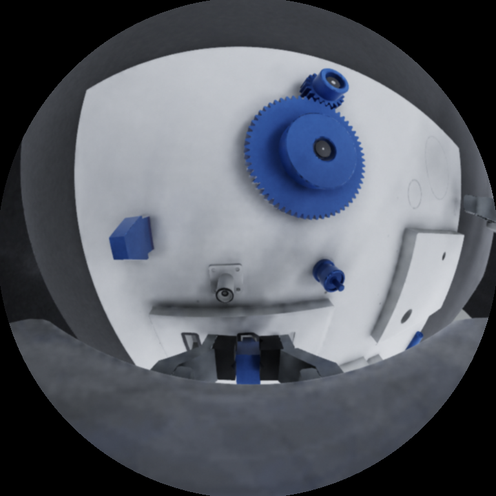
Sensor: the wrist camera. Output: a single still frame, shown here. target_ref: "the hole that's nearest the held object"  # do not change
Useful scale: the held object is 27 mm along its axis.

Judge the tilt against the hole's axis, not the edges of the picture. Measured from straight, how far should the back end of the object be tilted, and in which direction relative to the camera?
25°, away from the camera
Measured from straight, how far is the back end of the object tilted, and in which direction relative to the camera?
25°, toward the camera
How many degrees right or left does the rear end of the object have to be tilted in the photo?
3° right.
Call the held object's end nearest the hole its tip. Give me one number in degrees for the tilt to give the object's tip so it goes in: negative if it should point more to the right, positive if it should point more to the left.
+3°
